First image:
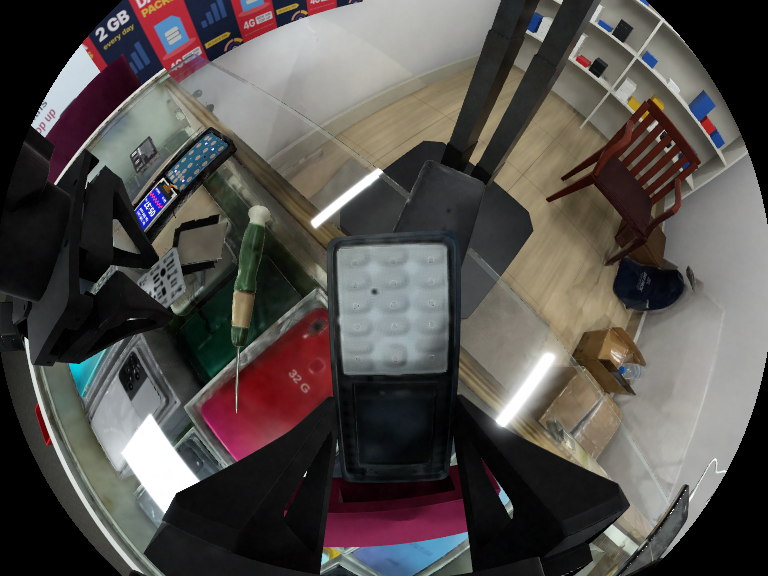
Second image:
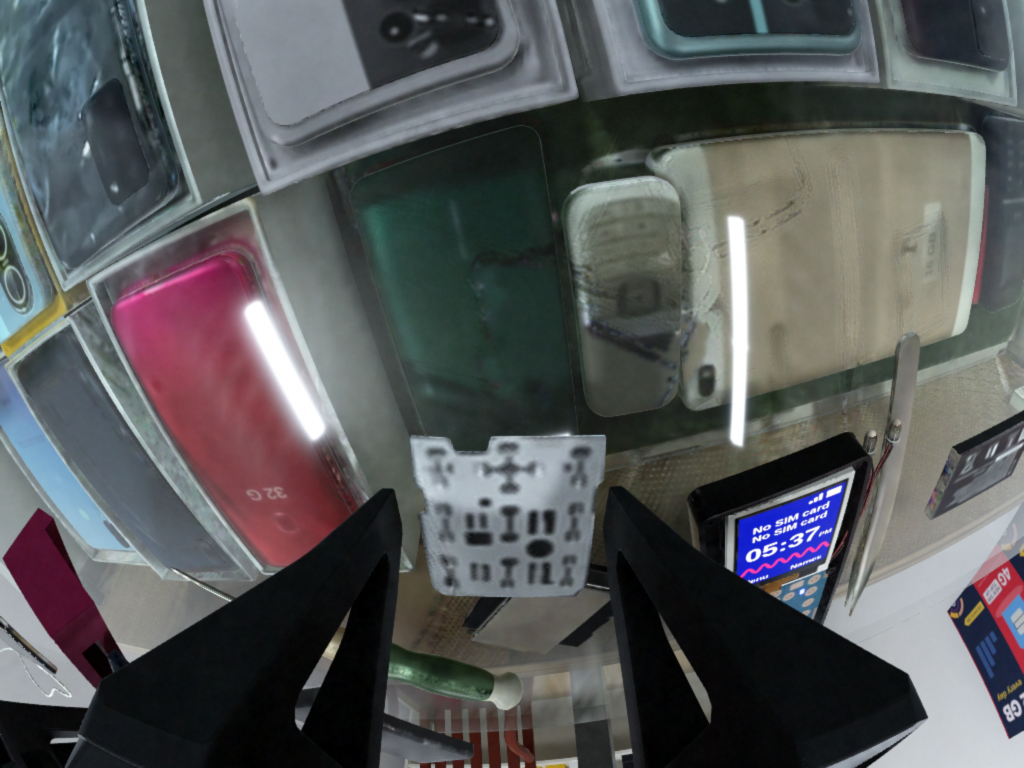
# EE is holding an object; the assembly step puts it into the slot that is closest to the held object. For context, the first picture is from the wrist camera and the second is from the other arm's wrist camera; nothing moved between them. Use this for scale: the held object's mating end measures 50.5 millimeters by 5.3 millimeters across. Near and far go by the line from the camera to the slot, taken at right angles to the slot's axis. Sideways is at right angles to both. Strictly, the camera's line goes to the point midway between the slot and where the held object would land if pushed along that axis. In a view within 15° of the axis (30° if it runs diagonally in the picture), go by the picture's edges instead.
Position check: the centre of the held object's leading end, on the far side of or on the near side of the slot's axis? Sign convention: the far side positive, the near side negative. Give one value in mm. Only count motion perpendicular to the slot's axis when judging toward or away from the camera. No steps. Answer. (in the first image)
4
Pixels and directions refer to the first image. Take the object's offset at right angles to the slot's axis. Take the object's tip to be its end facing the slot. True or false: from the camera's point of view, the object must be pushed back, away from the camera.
False
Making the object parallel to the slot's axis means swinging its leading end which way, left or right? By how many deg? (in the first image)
Right, 1°
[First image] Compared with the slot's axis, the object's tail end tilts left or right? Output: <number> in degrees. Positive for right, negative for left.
1
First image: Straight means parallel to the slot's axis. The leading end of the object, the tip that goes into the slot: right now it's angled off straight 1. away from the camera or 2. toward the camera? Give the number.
2
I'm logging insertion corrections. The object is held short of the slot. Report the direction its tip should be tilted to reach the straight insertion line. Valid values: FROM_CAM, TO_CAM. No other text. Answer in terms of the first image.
FROM_CAM
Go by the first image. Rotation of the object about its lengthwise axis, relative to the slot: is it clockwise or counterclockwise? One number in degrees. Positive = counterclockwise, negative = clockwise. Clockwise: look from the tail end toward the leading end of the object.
-6
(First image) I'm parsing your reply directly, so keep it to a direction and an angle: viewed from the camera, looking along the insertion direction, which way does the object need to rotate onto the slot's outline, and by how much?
counterclockwise 6°
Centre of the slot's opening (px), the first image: (396, 491)
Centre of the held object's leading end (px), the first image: (395, 479)
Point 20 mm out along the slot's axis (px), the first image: (396, 465)
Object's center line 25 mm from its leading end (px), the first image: (394, 441)
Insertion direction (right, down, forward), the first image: [0.05, 0.99, 0.16]
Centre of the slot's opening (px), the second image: (104, 666)
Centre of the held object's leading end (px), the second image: (116, 670)
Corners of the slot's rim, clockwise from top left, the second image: (81, 653), (98, 639), (123, 676), (110, 688)
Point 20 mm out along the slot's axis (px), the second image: (133, 699)
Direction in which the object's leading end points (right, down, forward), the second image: [-0.84, -0.54, 0.00]
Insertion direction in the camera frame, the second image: [-0.82, -0.56, 0.09]
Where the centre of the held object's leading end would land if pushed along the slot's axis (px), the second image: (109, 661)
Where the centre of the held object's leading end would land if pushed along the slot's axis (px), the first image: (395, 485)
